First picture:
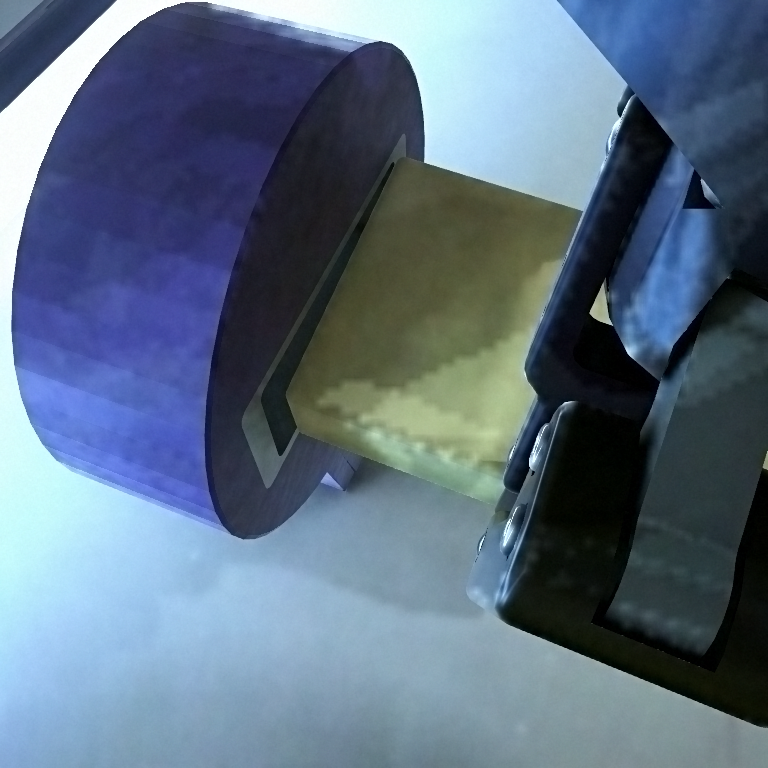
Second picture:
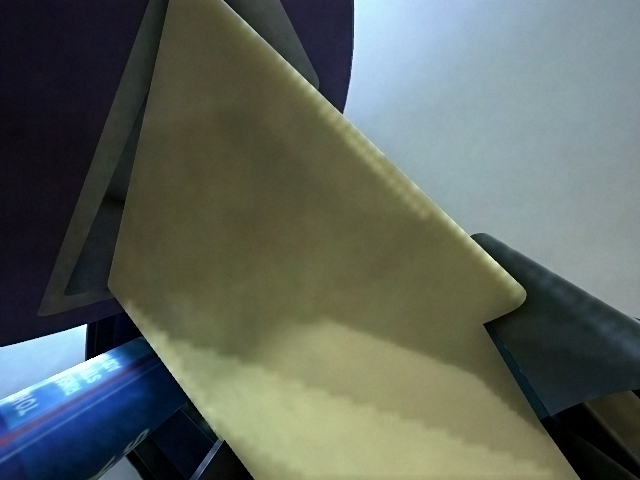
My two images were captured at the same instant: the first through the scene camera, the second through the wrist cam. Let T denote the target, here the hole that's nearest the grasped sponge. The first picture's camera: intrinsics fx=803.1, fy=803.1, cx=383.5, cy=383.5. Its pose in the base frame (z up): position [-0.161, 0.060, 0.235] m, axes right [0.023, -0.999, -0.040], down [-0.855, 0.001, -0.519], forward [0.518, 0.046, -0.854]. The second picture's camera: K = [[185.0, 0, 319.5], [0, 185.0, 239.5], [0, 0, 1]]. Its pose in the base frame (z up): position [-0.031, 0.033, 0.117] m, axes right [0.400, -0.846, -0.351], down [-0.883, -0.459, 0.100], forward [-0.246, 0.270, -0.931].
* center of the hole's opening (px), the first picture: (338, 304)
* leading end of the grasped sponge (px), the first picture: (347, 291)
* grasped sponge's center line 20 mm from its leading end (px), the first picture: (427, 318)
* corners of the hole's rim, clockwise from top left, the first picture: (394, 158), (397, 236), (280, 459), (259, 397)
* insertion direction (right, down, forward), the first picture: [-0.92, -0.31, 0.23]
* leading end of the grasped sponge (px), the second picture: (186, 189)
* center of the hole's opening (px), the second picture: (184, 198)
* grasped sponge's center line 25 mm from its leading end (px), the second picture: (252, 266)
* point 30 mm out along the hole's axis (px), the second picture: (253, 290)
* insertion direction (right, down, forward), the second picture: [-0.65, -0.74, 0.16]
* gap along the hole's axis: 0.9 mm
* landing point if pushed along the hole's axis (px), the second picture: (184, 187)
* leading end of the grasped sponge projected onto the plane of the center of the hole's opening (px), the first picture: (344, 290)

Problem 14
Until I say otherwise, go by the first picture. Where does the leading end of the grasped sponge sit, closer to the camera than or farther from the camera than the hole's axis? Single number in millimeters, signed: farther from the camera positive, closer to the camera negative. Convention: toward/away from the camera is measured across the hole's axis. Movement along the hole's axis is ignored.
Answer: 0.7

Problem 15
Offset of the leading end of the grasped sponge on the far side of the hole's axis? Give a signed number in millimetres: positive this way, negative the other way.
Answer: 0.7

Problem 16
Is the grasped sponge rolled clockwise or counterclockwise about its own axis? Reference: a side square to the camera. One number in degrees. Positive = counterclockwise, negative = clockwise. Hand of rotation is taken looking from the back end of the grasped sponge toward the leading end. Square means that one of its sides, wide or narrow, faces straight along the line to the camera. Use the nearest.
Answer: -27

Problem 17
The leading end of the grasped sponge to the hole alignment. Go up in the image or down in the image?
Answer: down

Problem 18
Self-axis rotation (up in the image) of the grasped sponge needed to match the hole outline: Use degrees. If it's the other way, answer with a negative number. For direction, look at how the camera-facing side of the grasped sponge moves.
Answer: 8

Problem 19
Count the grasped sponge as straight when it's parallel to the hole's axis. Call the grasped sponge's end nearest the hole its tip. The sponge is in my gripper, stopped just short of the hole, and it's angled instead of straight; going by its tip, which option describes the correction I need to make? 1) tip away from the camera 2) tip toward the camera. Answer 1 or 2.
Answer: 1

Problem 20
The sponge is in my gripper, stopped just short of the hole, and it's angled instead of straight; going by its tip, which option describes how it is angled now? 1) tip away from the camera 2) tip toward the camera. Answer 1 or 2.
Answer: 2

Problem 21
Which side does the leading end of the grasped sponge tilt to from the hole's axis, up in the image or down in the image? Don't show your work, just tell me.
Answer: up

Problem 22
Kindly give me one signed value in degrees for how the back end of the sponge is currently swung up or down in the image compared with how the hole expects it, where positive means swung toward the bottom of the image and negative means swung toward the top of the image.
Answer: +2°
